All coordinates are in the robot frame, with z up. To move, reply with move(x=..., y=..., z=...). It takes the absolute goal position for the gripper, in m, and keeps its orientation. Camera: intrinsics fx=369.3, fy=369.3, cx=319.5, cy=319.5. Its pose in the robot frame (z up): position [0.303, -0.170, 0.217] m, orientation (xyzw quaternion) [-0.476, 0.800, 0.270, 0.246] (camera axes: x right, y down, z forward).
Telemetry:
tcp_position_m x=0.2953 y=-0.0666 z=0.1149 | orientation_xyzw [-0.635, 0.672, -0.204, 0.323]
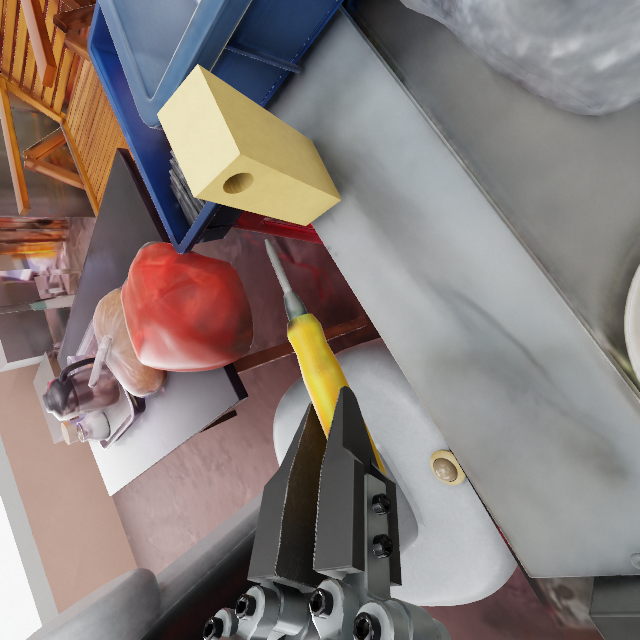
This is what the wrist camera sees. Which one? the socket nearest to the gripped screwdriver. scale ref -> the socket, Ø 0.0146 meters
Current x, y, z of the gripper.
x=0.2953 y=-0.0666 z=0.1149

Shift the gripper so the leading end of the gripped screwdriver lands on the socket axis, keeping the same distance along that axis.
move(x=0.2953, y=-0.0634, z=0.1125)
